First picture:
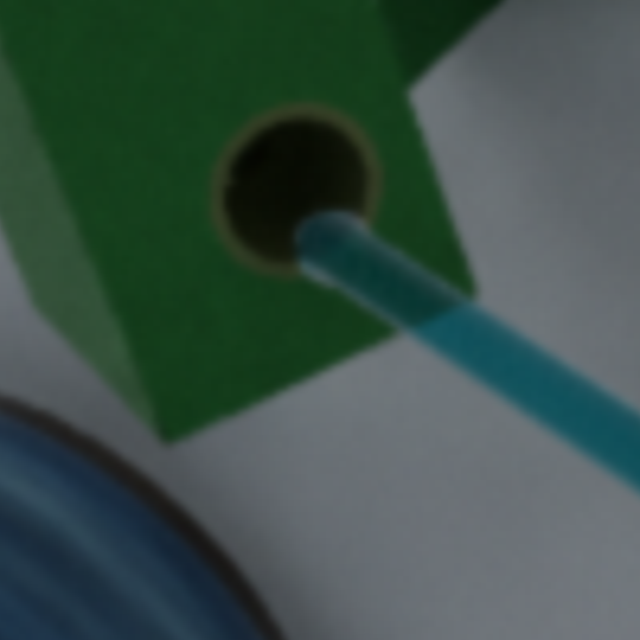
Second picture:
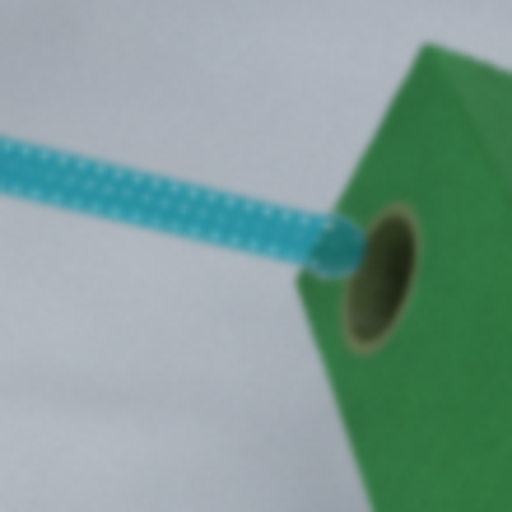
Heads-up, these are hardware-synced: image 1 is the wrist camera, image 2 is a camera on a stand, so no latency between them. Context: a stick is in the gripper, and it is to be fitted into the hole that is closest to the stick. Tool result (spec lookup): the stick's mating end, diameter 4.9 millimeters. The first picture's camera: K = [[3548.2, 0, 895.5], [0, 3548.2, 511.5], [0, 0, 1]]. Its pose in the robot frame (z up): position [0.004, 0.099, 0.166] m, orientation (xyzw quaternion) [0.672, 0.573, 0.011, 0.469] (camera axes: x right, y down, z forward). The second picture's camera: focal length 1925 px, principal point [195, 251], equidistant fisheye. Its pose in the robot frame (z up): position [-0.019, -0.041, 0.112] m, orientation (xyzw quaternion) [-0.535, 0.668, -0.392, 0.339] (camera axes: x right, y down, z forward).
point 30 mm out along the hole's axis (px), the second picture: [4, 166]
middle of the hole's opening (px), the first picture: [296, 191]
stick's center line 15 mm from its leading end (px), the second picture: [177, 208]
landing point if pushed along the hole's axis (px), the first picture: [314, 233]
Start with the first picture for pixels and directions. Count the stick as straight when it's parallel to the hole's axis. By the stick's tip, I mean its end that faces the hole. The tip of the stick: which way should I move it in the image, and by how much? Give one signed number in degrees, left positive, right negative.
-3°
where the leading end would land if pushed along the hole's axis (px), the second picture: [370, 255]
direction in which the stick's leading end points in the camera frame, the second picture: [0.92, 0.22, 0.31]
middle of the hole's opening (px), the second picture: [380, 278]
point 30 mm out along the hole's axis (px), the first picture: [477, 337]
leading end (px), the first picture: [318, 236]
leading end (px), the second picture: [361, 252]
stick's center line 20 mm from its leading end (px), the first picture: [452, 326]
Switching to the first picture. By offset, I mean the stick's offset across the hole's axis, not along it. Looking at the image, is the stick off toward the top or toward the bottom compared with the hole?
It's off toward the bottom of the image.
